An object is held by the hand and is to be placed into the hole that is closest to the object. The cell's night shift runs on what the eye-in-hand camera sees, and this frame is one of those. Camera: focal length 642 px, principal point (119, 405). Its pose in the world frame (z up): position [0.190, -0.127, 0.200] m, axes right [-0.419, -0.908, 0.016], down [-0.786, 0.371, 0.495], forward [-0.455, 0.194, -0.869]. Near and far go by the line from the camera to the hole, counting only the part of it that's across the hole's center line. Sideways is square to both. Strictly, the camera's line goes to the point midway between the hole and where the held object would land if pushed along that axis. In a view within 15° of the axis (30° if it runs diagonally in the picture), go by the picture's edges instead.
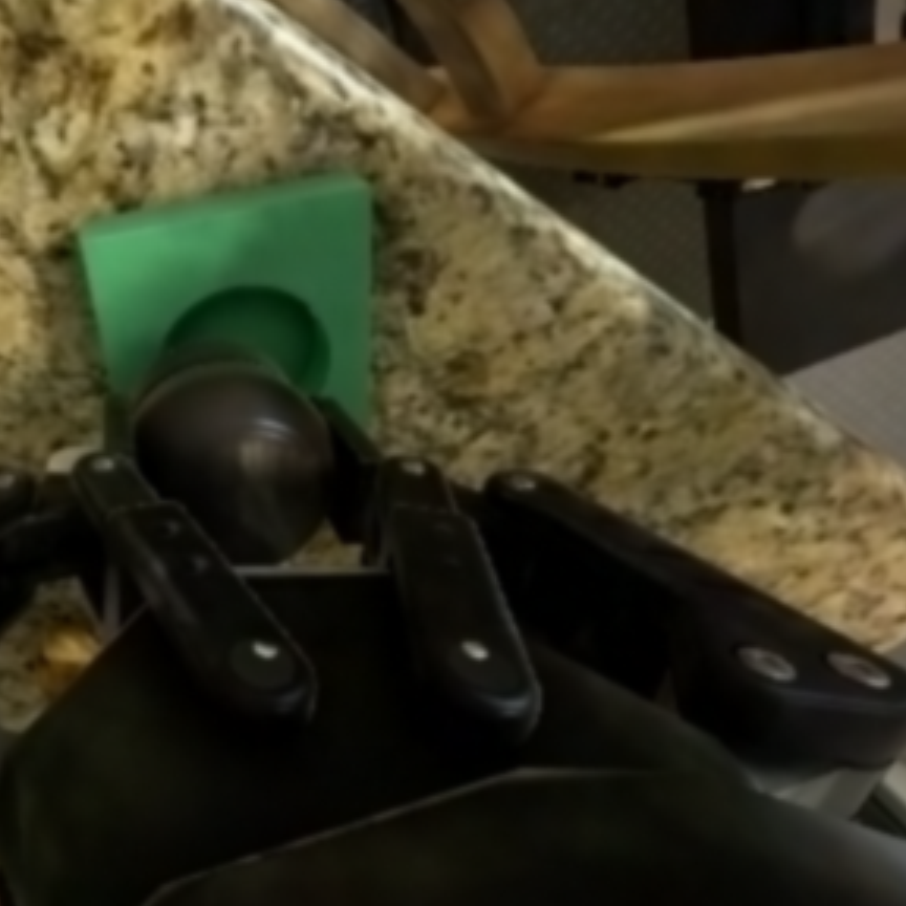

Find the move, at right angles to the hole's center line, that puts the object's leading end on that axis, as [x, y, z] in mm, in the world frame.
[-1.7, -13.7, 0.0]
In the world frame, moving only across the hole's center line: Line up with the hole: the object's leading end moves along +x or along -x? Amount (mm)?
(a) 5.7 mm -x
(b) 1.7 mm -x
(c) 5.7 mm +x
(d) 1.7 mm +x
b
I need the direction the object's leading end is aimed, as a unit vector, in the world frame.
[-0.01, 0.02, -1.00]
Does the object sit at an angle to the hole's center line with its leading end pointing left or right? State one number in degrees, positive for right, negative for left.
-1
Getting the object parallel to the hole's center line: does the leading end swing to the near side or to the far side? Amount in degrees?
Near side, 1 degree
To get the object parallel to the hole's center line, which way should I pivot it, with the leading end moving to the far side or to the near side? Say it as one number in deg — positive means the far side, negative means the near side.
-1
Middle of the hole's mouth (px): (243, 369)
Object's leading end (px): (209, 415)
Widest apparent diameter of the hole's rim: 177 px
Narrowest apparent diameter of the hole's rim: 153 px
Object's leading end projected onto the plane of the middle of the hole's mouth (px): (199, 381)
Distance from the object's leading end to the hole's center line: 13.8 mm
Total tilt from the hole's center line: 1 degree
